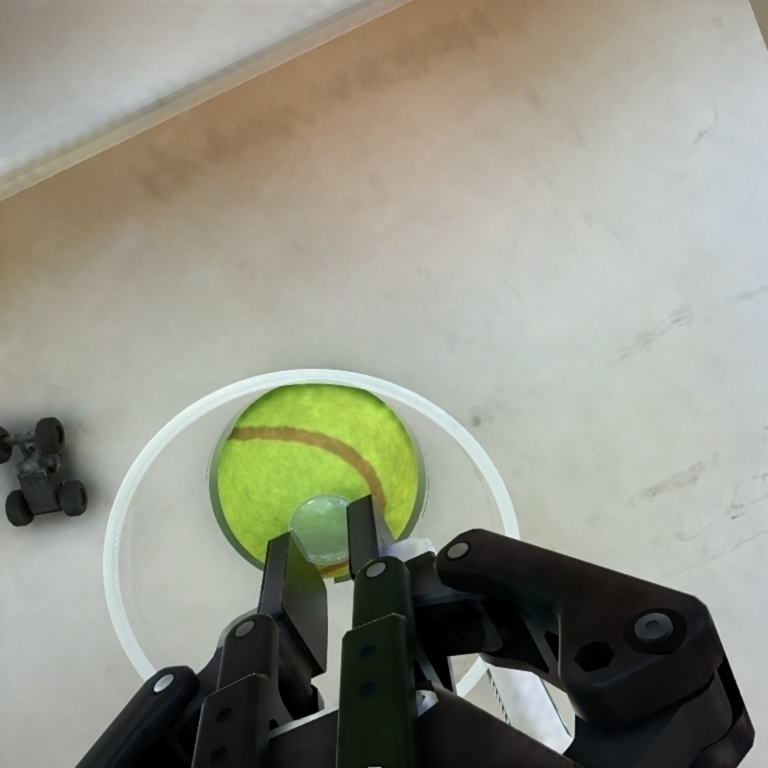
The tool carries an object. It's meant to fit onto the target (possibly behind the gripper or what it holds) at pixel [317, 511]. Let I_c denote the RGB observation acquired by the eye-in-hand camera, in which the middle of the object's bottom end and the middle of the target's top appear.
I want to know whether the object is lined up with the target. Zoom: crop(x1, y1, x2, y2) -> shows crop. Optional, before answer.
crop(270, 450, 400, 580)
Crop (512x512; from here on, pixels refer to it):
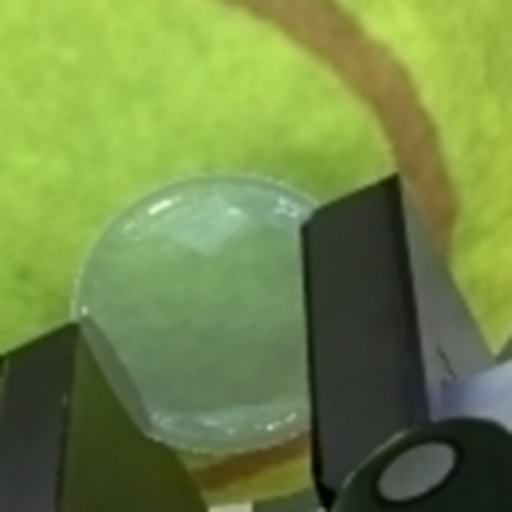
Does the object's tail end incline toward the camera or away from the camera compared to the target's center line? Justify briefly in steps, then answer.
If it were straight, the object would be seen about 21° from end-on
It's seen about 27° from end-on
Its tail end leans 27 - 21 = 6° away from the camera, so its leading end points toward the camera
=> Away
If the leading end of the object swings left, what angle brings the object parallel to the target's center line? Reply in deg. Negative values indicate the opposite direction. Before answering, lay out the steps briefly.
Leading end at [224, 294]
10 mm back along its center line: [222, 363]
If it were straight, that would be at [223, 349]
The difference has a component of 1.1 px left
At about 15.01 px/mm, that's 1.1 / 15.01 = 0.1 mm
Its tail end leans asin(0.1 / 10) = 1° that way, so its leading end points right
=> 1
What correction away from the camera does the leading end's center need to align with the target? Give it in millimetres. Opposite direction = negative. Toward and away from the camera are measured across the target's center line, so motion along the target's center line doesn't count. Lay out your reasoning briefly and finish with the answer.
Leading end at [224, 294], target at [188, 242]
Gap along the axis ≈ 5.7 mm
Pushed straight on, it lands at [224, 265]
Its miss has a component of 22.1 px away from the camera
Scale that way ≈ 13.19 px/mm
Offset = 22.1 / 13.19 = 1.7 mm
=> -1.7
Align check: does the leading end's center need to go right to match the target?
No
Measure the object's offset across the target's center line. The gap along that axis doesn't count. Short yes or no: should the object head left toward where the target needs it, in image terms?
Yes
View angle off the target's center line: 20°
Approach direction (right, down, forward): [-0.08, -0.18, 0.98]
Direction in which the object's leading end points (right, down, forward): [-0.07, -0.28, 0.96]
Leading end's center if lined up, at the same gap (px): [187, 271]
